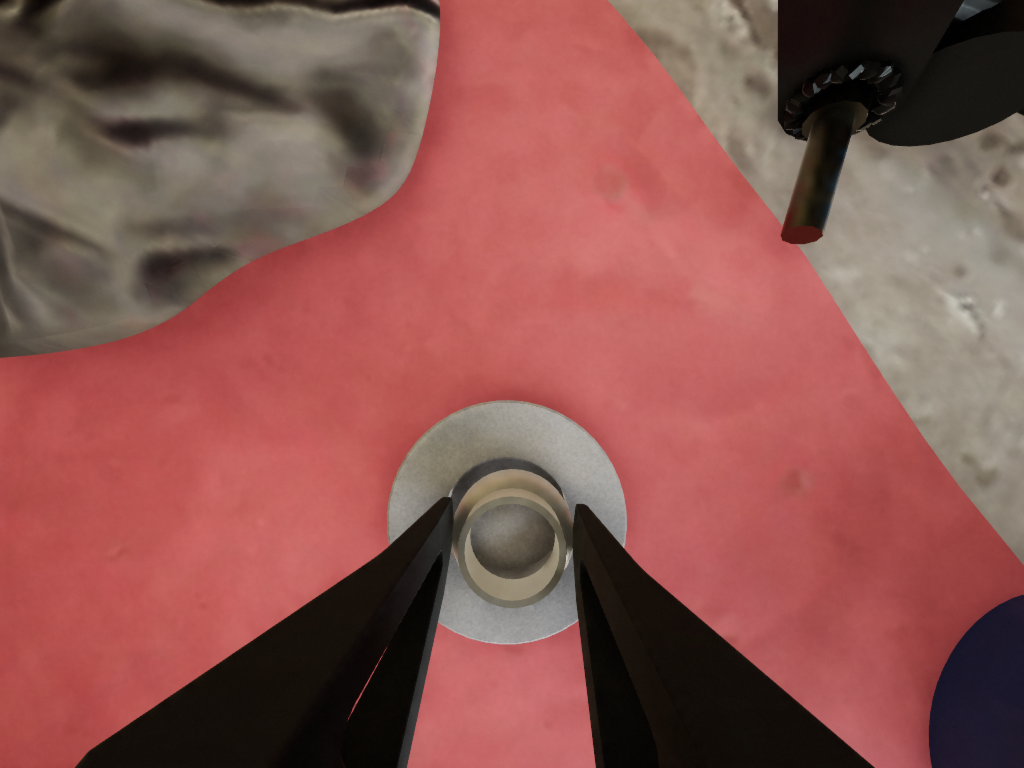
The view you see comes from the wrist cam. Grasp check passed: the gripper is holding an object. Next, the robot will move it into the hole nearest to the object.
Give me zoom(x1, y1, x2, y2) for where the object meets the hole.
zoom(390, 370, 640, 620)
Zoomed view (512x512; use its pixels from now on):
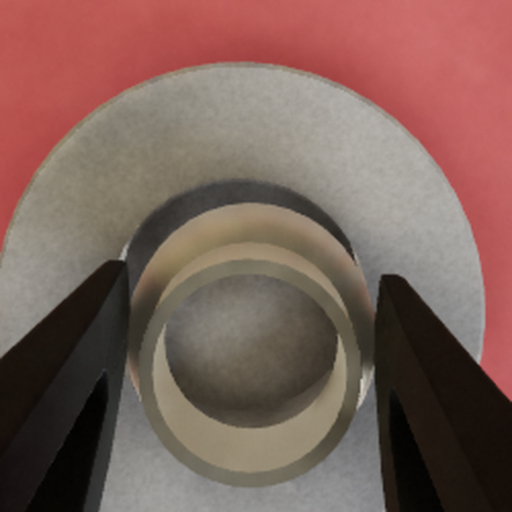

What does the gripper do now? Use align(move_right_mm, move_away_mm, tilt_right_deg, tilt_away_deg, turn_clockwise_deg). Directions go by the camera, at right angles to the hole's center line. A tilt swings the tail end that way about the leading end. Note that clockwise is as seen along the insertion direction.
align(-2.2, -0.6, 1, 0, 0)

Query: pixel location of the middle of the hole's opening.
x=238, y=309

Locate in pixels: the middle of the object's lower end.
x=251, y=323

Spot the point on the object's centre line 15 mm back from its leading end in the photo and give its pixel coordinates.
x=249, y=363

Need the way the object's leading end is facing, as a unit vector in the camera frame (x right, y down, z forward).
[0.02, 0.05, 1.00]

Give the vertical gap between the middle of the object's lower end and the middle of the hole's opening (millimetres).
4.7 mm

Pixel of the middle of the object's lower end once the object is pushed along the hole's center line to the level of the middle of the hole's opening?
x=251, y=313
